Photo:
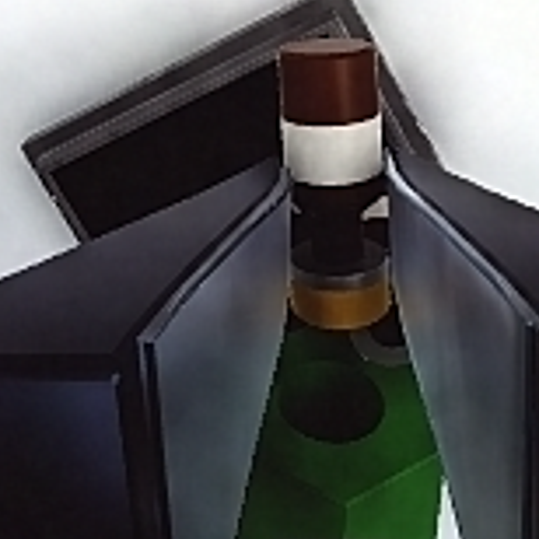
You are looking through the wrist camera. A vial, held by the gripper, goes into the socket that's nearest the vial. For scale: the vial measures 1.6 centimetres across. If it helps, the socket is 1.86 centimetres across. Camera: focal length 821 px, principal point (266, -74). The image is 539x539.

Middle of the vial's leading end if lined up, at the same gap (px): (338, 289)
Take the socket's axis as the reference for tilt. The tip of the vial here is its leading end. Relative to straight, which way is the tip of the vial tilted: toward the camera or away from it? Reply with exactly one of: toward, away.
toward
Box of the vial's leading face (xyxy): [292, 282, 390, 330]
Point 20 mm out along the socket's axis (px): (338, 295)
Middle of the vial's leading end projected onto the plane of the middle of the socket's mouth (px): (331, 417)
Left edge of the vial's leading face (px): (292, 304)
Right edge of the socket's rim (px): (384, 407)
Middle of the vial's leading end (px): (340, 305)
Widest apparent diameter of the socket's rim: 109 px
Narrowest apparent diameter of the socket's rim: 80 px
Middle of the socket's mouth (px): (329, 399)
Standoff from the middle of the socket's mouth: 21.2 mm
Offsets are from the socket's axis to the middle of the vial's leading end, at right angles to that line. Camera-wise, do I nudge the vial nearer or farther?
farther
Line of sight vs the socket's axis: 49°
